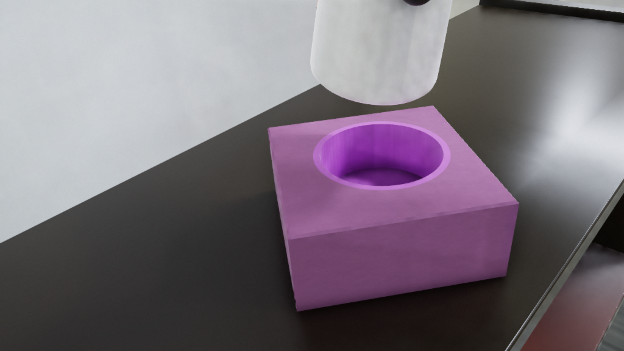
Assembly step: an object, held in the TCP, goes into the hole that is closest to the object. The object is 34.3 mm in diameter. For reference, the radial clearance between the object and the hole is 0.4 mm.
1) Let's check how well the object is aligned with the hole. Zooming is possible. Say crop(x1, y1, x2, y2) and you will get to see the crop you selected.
crop(240, 10, 580, 350)
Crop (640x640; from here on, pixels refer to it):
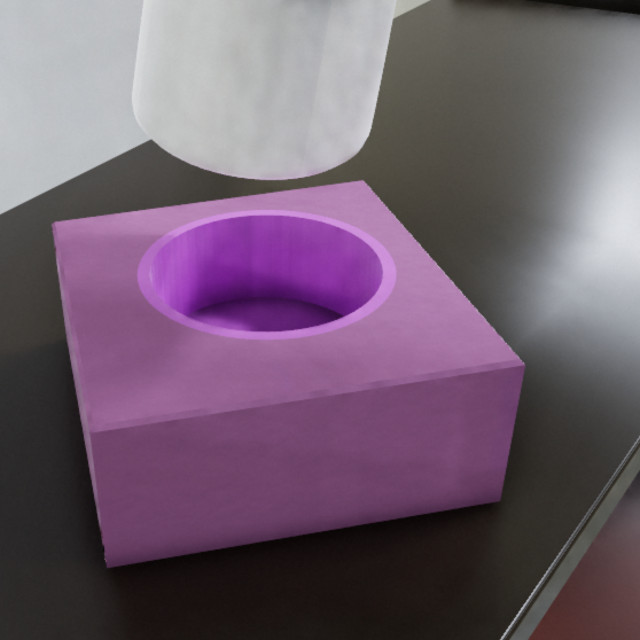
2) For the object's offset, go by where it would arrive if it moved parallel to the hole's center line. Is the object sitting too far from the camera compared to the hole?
Yes
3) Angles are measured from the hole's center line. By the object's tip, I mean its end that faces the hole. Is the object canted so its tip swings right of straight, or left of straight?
Left
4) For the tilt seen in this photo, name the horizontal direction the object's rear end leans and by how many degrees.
Right, 9°
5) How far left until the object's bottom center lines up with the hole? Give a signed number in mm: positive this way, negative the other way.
-2.3
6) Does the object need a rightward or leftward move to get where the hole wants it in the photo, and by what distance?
Rightward, 2.3 mm
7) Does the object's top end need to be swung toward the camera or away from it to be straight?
The top end needs to be swung away from the camera.
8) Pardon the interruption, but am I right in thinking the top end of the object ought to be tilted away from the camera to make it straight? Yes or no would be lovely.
Yes
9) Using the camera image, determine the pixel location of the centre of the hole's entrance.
(264, 267)
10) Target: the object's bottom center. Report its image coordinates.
(248, 121)
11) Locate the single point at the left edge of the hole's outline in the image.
(150, 268)
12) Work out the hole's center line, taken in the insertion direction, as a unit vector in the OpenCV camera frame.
[0.07, 0.84, 0.54]
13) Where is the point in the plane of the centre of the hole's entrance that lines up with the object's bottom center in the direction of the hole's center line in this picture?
(249, 250)
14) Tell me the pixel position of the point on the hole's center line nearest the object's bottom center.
(264, 134)
